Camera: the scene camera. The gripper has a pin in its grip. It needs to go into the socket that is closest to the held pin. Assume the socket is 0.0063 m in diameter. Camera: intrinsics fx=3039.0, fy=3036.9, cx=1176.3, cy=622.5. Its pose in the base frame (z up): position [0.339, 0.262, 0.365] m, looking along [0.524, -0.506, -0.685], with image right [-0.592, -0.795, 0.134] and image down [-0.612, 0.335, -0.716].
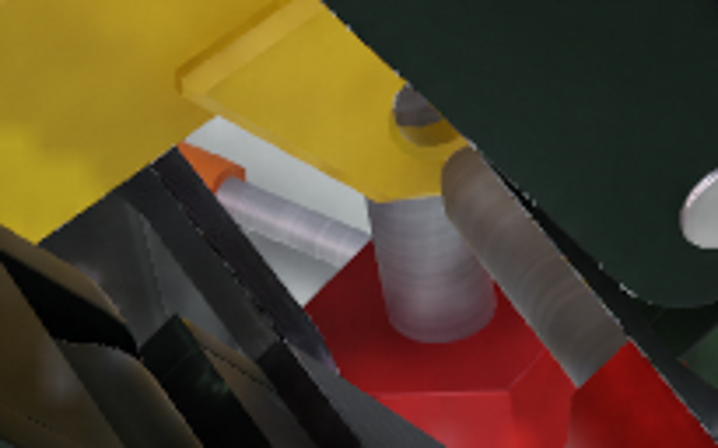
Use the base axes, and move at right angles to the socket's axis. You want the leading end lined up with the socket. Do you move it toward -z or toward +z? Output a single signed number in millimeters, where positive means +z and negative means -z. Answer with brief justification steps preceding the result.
Move to the right ≈ 1.2 mm, along [-0.03, -0.86, 0.50]
Move away from the viewer ≈ 1.8 mm, along [0.01, -0.50, -0.86]
z: 1.2 × 0.5 + 1.8 × -0.86 = -0.9 mm
Answer: -0.9

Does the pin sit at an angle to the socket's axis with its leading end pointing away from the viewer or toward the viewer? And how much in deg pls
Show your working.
If it were straight, the pin would be seen about 44° from end-on
It's seen about 40° from end-on
Its back end leans 44 - 40 = 4° toward the viewer, so its leading end points away from the viewer
Answer: 4° away

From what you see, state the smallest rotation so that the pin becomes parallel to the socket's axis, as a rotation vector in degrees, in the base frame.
[0, -3, 2]

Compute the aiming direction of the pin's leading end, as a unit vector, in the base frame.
[1.00, -0.06, -0.03]

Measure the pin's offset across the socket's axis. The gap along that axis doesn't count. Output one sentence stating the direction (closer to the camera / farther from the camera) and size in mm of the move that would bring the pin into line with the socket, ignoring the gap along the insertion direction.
Move it 1.8 mm farther from the camera.

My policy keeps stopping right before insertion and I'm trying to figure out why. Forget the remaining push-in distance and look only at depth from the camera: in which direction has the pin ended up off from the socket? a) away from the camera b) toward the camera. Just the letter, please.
b

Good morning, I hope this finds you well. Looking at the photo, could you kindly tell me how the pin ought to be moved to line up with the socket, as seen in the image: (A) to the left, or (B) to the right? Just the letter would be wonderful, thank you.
B

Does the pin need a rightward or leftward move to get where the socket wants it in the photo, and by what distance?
Rightward, 1.2 mm
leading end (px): (472, 173)
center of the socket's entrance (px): (443, 107)
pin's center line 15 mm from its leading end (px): (577, 305)
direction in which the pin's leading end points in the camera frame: [-0.55, -0.61, 0.57]
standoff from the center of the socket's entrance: 8.0 mm
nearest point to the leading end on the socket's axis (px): (501, 177)
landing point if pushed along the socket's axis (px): (415, 102)
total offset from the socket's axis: 2.2 mm
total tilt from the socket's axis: 4°
